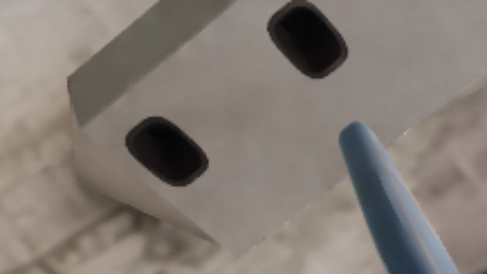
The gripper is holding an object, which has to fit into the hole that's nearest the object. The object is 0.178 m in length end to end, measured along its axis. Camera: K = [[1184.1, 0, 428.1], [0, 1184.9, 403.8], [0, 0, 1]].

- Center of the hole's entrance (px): (308, 40)
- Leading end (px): (351, 128)
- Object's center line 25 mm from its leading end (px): (401, 227)
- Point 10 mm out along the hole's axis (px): (323, 70)
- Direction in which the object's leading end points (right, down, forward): [-0.34, -0.75, 0.57]
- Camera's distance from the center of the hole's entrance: 22.3 cm
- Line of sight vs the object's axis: 42°
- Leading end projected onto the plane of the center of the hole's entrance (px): (312, 47)
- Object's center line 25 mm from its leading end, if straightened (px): (396, 221)
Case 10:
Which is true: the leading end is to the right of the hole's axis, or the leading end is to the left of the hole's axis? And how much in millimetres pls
Right, 0.2 mm
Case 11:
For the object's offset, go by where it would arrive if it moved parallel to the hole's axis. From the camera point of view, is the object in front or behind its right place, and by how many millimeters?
Behind, 1.6 mm
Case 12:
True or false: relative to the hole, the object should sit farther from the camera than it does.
False
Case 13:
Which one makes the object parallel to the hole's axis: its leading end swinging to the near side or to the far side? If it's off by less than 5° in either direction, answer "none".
none
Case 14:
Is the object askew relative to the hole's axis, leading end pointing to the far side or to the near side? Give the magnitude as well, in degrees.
Near side, 3°
